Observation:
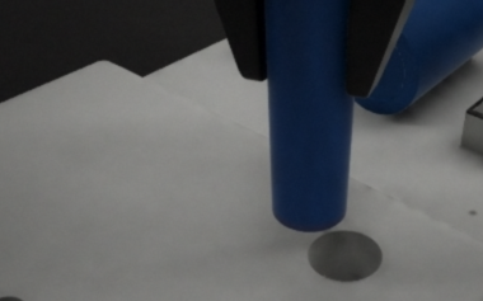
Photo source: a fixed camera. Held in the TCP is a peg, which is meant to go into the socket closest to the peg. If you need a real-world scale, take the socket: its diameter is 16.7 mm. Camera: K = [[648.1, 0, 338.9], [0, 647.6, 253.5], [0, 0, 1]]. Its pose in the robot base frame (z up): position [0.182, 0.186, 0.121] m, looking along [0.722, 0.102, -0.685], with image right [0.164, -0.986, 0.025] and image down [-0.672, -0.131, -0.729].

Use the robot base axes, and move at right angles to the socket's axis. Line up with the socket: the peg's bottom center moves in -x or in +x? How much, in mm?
+x, 1 mm
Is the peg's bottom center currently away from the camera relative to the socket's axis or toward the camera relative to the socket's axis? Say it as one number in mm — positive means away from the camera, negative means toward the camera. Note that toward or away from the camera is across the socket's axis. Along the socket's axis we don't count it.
0
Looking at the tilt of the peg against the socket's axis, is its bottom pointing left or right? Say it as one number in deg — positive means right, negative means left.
-1
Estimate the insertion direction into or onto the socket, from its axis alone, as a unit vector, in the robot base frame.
[0.00, 0.00, -1.00]
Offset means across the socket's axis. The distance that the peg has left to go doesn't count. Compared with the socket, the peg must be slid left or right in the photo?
Right
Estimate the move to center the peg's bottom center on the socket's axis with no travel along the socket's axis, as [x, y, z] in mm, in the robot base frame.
[0.9, -8.0, 0.0]
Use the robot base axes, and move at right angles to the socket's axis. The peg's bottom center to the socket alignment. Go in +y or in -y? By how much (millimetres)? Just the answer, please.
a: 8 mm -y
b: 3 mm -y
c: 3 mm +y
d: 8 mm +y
a
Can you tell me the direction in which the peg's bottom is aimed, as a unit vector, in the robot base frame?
[0.02, 0.01, -1.00]
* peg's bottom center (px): (309, 208)
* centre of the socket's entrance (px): (345, 254)
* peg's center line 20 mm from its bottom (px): (309, 129)
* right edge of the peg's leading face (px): (346, 209)
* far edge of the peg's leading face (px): (310, 185)
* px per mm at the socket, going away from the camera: 3.0
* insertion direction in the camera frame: [-0.03, 0.73, 0.68]
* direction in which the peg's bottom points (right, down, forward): [-0.03, 0.72, 0.70]
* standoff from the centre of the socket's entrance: 13 mm
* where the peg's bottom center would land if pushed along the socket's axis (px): (309, 252)
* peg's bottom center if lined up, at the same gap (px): (346, 211)
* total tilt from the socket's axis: 1 deg
